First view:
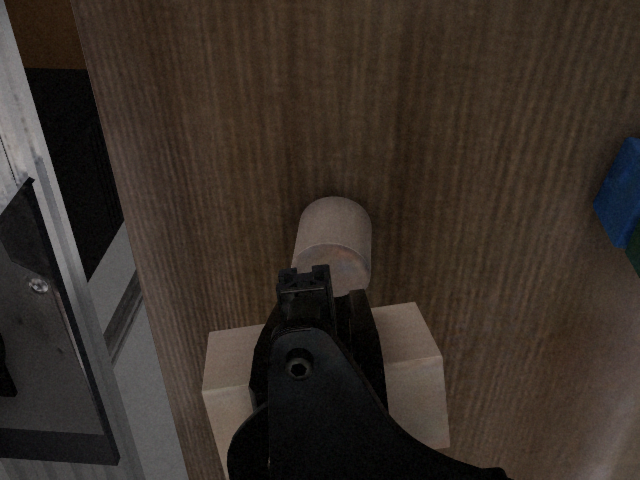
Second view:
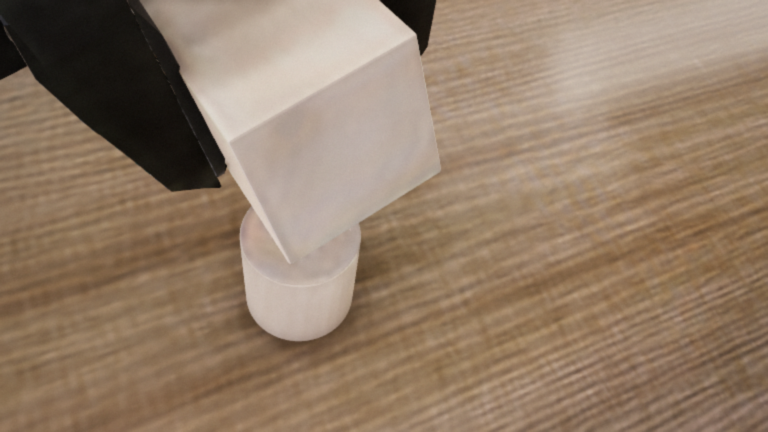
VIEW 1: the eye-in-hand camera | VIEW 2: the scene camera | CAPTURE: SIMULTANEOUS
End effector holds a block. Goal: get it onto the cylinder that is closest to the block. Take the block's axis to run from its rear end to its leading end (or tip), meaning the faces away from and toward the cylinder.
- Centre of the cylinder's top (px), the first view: (330,275)
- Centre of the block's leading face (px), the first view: (320,358)
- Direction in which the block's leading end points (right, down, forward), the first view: [-0.07, -0.39, 0.92]
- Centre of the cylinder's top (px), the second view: (301,232)
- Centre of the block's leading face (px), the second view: (287,115)
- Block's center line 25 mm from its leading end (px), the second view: (244,6)
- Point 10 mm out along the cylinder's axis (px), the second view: (301,208)
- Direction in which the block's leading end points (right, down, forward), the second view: [0.17, 0.59, 0.79]
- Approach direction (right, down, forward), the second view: [-0.11, 0.56, 0.82]
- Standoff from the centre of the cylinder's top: 42.8 mm
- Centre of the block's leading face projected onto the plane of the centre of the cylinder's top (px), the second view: (288,237)
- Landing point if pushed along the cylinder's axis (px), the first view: (329,268)
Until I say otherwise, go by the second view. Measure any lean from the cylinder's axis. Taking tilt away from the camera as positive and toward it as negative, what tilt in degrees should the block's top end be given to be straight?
-3.6°
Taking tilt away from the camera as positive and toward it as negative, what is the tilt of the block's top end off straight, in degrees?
+3.6°
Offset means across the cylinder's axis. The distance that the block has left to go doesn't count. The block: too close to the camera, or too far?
Too close
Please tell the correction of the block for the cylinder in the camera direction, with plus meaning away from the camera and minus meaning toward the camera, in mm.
+1.3 mm
